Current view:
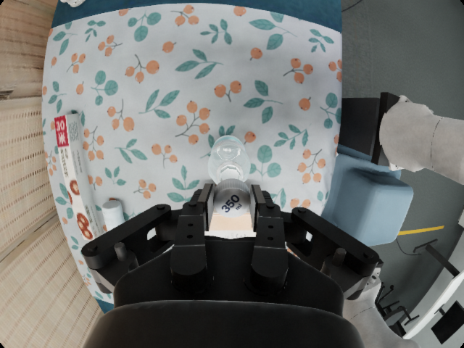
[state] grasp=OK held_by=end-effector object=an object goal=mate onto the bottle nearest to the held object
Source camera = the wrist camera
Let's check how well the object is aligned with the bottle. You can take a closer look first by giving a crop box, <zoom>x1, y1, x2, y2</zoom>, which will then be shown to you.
<zoom>190, 120, 290, 220</zoom>
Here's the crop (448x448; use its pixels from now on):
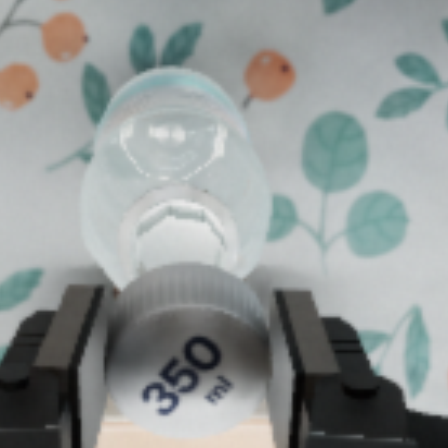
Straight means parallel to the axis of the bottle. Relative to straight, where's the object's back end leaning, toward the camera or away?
It's leaning away from the camera.
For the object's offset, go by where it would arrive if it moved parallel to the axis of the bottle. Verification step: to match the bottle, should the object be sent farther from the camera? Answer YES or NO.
YES
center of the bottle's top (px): [179, 263]
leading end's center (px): [186, 330]
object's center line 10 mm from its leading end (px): [188, 362]
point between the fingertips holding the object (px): [188, 352]
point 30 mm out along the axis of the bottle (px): [182, 310]
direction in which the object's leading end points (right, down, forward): [-0.04, -0.48, 0.88]
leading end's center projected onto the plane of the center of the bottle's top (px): [179, 235]
